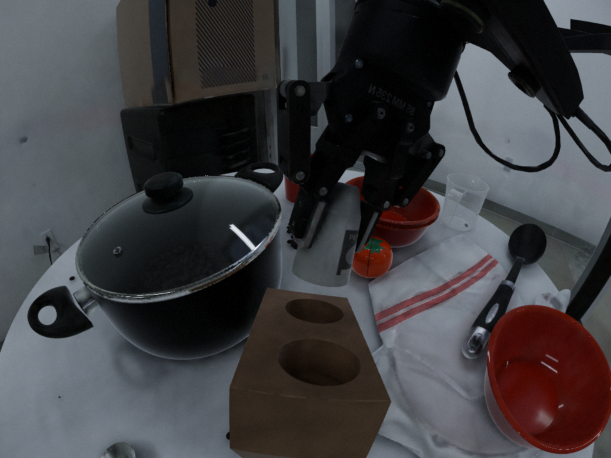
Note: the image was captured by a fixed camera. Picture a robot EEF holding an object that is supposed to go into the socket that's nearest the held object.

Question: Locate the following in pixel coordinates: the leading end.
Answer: (320, 275)
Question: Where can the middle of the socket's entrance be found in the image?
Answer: (314, 310)
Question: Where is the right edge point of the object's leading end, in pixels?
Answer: (348, 281)
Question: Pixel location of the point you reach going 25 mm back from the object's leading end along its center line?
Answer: (327, 244)
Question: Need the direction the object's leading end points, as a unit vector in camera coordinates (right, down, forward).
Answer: [-0.20, 0.96, 0.17]
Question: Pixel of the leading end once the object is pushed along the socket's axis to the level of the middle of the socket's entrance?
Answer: (314, 310)
